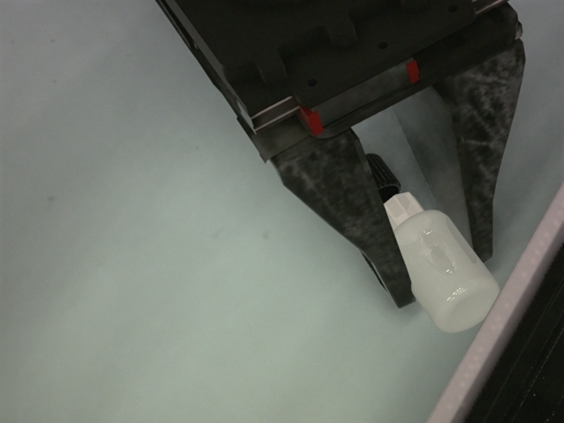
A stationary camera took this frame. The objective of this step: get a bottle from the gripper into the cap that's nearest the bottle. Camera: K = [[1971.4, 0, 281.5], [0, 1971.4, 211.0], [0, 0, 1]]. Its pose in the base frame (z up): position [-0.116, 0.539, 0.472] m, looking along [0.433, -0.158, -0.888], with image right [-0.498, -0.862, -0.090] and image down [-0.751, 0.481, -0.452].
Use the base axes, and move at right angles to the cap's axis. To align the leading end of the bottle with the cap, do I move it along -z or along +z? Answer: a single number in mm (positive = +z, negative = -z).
-8
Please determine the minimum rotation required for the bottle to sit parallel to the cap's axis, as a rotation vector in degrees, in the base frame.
[0, -9, 1]
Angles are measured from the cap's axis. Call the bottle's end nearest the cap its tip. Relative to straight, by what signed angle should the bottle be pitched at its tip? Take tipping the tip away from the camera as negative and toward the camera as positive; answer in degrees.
+9°
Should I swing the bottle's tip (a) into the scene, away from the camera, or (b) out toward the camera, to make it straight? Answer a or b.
b
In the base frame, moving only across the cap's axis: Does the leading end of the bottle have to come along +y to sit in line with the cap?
Yes
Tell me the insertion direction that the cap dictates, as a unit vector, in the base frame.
[1.00, 0.00, 0.00]
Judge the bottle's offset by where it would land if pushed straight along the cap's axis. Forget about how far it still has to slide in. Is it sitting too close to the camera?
Yes
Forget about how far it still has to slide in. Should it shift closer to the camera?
No
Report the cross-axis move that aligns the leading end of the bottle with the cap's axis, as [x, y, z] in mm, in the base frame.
[0.0, 1.3, -8.4]
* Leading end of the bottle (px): [396, 207]
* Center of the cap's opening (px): [378, 201]
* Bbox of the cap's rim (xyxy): [358, 185, 398, 216]
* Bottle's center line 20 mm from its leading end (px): [432, 256]
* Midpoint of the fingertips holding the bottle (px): [420, 251]
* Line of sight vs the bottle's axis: 57 degrees
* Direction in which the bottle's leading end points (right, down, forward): [-0.46, -0.68, 0.57]
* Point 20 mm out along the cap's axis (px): [414, 253]
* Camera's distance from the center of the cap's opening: 57.5 cm
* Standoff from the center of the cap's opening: 8 mm
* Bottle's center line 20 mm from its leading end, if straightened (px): [433, 260]
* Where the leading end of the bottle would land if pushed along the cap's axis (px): [381, 185]
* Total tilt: 9 degrees
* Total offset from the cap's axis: 9 mm
